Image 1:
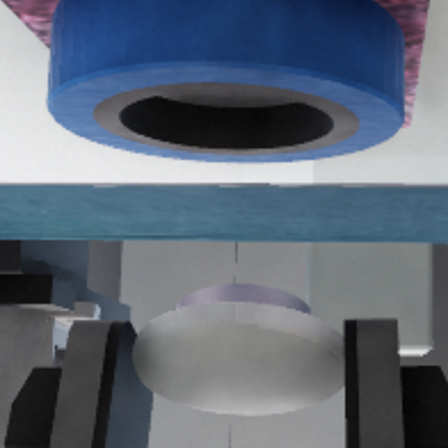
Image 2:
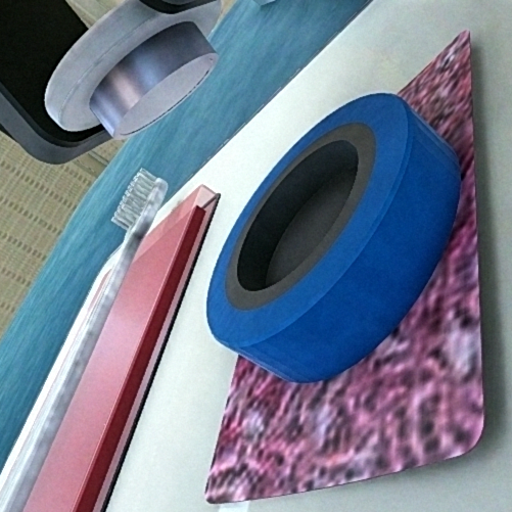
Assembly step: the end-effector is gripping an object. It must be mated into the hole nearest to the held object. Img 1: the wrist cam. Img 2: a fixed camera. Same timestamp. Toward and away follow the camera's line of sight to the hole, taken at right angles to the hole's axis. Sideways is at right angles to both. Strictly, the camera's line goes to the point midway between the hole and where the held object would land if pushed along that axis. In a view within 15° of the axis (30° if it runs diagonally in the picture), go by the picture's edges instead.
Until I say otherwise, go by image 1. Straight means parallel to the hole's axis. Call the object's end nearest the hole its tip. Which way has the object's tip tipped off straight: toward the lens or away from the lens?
Away from the lens, by 23.1°.
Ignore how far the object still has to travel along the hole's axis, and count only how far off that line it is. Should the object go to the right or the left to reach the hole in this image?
The left
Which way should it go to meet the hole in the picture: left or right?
Left
